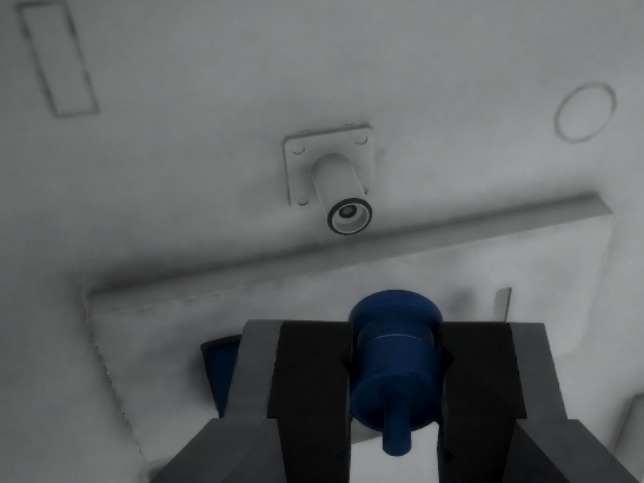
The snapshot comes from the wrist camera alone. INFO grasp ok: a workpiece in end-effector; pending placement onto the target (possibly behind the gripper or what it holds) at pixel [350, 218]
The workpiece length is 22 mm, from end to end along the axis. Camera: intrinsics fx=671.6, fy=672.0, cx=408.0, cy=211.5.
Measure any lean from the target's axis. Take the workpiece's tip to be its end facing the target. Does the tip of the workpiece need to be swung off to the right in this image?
No.
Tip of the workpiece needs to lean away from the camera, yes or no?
No
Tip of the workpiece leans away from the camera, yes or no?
Yes
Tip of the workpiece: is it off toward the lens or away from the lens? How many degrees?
Away from the lens, 8.8°
